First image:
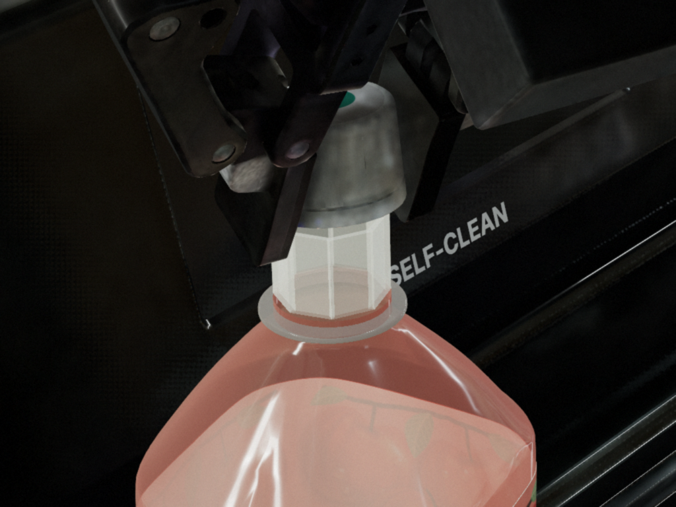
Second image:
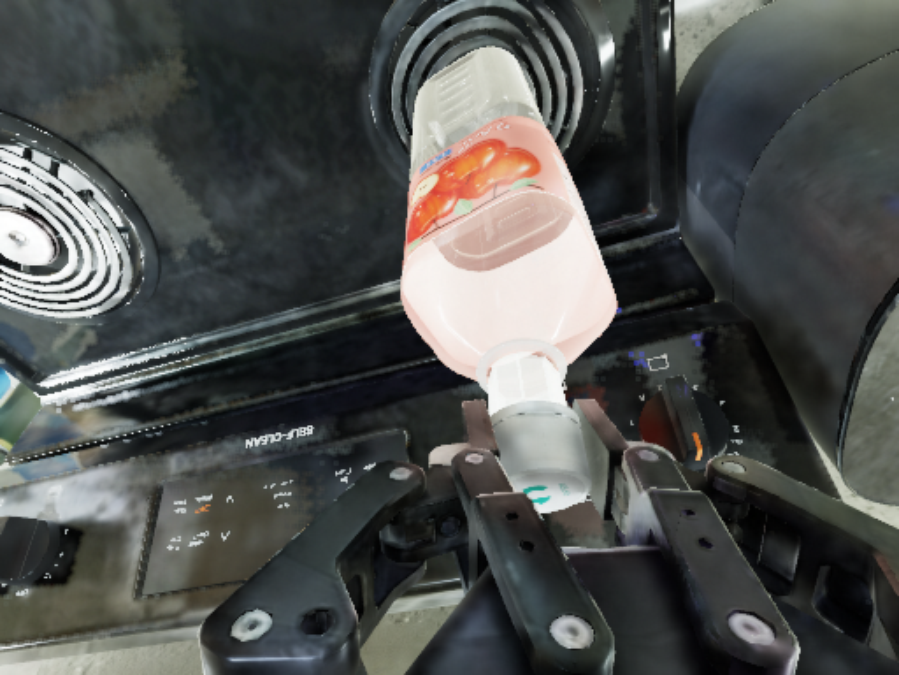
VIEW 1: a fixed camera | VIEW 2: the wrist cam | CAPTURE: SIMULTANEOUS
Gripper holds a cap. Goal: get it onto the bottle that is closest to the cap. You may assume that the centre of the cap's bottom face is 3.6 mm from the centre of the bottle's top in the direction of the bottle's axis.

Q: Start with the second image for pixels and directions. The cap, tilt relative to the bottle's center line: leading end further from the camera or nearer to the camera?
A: Nearer
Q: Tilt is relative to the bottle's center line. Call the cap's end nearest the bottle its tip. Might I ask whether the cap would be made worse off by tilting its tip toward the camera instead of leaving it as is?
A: Yes
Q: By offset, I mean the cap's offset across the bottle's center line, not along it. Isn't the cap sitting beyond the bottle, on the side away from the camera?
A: No
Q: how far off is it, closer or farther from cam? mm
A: closer, 2 mm
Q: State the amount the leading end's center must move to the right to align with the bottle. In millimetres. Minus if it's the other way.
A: 0
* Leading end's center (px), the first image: (334, 201)
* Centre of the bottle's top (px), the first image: (329, 212)
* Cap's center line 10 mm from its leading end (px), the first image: (329, 158)
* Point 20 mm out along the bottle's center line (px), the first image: (325, 129)
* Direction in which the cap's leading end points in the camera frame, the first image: [0.09, 0.91, 0.41]
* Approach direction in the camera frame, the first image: [0.04, 0.88, 0.46]
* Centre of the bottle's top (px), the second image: (528, 421)
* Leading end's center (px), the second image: (530, 426)
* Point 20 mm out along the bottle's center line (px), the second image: (537, 474)
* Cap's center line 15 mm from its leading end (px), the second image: (537, 468)
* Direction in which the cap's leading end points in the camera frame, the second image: [-0.03, -0.74, 0.67]
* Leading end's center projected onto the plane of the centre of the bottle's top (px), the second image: (529, 418)
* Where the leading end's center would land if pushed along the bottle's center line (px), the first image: (334, 215)
